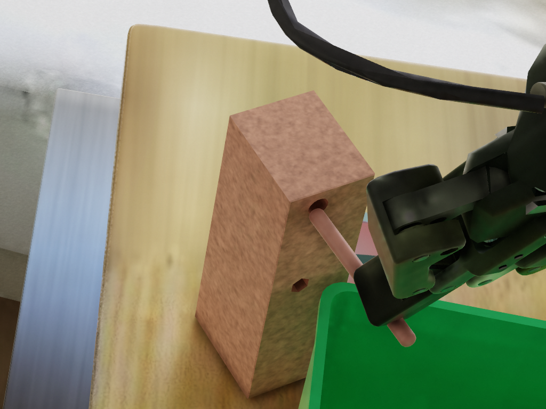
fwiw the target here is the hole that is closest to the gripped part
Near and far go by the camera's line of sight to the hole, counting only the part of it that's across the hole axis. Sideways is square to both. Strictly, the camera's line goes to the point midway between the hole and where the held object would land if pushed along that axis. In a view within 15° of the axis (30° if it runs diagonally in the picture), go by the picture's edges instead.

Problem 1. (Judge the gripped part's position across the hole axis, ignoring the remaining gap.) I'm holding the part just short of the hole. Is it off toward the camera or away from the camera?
It's off toward the camera.
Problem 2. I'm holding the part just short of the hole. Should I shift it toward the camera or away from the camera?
I should shift it away from the camera.
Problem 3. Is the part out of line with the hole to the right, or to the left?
left
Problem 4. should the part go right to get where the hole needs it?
yes
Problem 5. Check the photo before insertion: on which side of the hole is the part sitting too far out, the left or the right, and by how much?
The left, 2 mm
